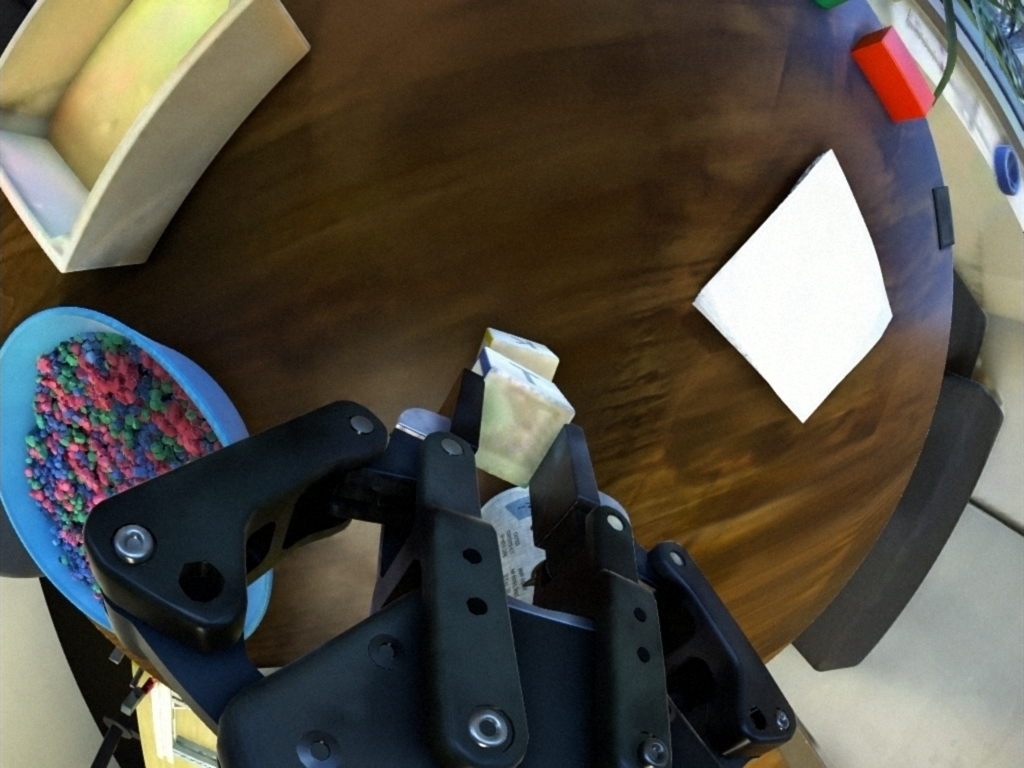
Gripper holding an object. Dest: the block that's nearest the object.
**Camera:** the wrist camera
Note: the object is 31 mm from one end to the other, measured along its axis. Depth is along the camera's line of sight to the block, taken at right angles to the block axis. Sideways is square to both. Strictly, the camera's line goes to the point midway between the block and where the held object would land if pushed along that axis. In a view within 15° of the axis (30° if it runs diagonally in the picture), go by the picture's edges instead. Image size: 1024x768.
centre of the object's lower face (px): [499, 400]

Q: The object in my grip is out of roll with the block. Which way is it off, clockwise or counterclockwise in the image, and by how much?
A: Clockwise, by 11°.

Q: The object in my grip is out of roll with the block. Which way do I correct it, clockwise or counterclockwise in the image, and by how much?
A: Counterclockwise, by 11°.
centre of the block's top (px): [515, 382]
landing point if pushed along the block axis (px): [493, 383]
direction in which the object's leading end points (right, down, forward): [-0.13, -0.27, 0.95]
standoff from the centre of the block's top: 21.9 mm
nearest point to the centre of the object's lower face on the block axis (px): [524, 398]
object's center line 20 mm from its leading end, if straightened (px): [506, 419]
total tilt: 1°
